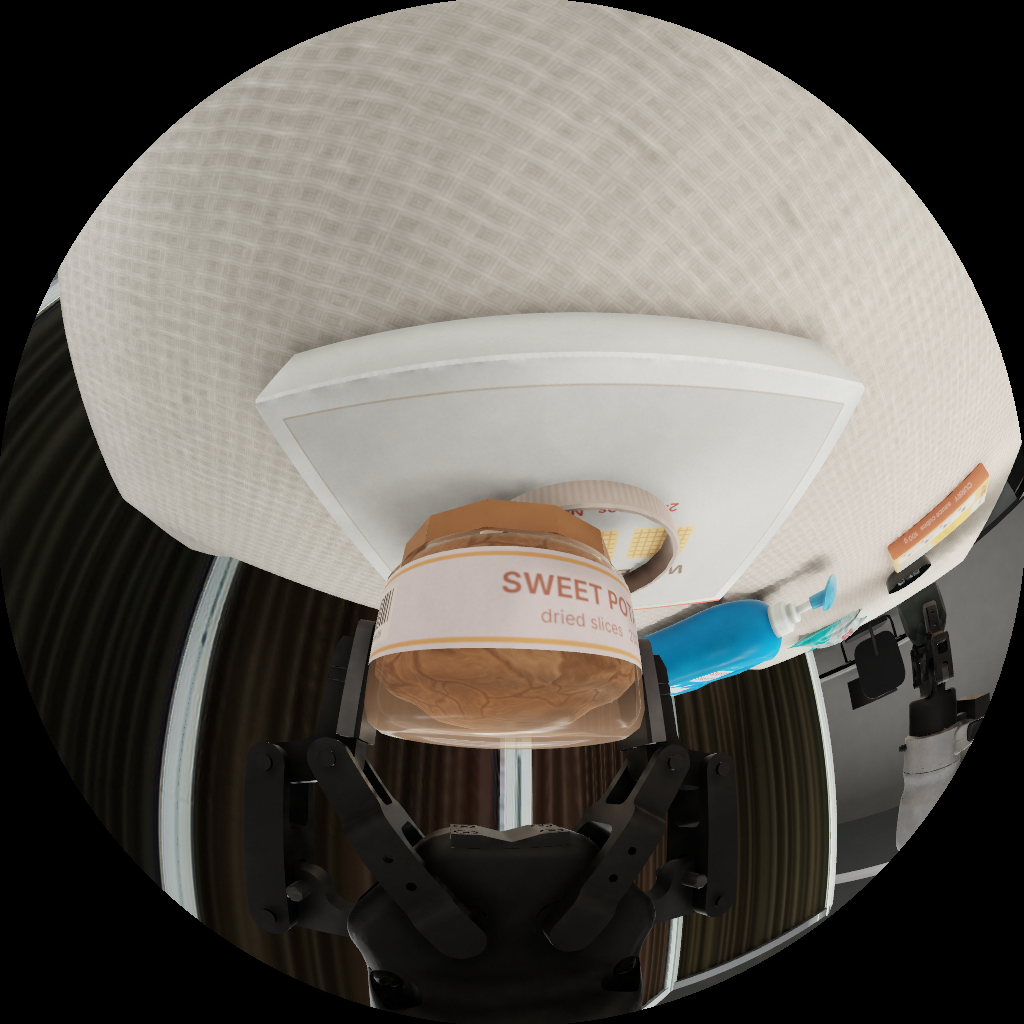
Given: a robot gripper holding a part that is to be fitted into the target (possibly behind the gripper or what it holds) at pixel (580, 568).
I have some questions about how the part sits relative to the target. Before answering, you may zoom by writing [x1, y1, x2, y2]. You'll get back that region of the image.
[240, 300, 780, 840]
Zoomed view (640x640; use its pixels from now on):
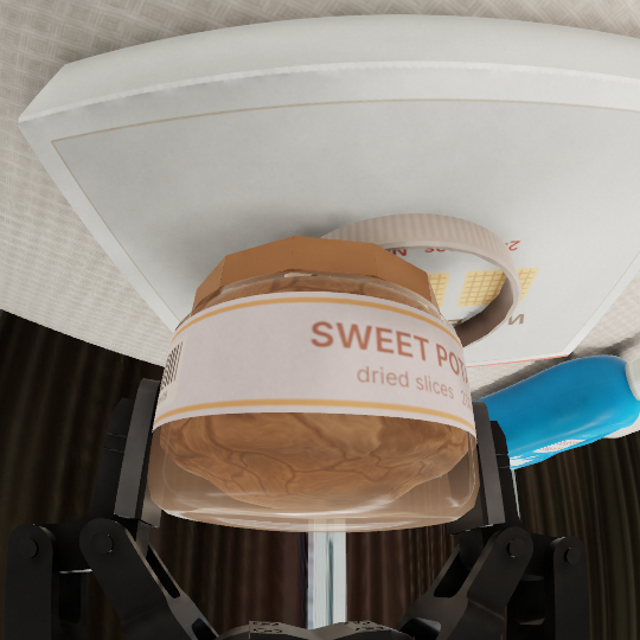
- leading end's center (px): (317, 317)
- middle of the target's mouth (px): (403, 318)
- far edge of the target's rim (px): (397, 362)
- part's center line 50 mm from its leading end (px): (313, 478)
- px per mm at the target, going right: 2.9
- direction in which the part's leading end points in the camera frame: [0.01, -0.76, 0.65]
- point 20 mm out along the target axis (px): (408, 372)
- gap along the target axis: 4.9 mm
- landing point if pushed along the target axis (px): (317, 304)
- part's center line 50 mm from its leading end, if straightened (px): (314, 480)

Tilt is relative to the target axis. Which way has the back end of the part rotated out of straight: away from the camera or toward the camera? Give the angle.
Toward the camera, 2°

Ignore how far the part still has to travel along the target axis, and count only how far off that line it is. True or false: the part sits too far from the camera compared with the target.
False

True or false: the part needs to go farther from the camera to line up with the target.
True

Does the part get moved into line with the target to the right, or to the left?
right

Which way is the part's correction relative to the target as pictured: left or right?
Right

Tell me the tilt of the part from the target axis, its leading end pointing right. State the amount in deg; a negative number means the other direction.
0
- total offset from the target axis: 30.7 mm
